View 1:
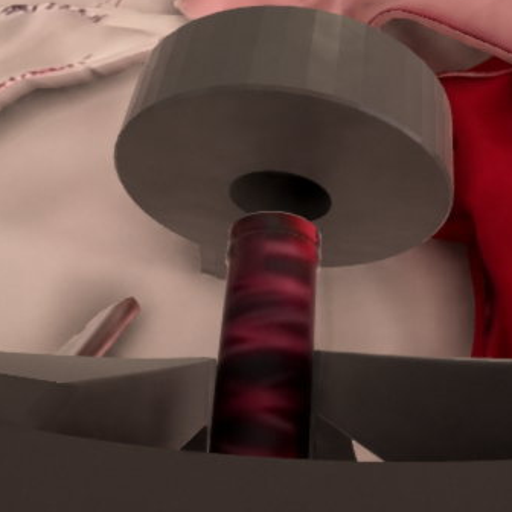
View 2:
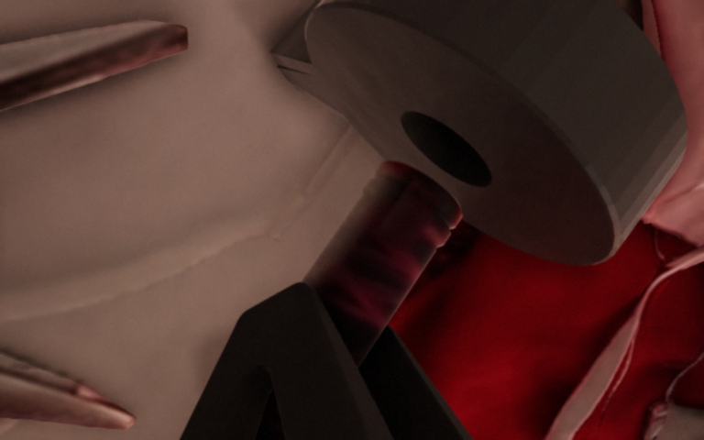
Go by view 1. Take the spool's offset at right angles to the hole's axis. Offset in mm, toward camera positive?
2 mm
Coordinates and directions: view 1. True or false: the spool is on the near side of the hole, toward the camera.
True
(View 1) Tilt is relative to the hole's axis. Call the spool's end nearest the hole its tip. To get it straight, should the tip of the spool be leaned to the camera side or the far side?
Lean it 3° to the camera side.
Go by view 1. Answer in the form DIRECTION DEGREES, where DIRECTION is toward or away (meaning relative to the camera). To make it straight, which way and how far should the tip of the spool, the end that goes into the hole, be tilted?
toward 3
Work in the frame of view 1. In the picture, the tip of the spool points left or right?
left
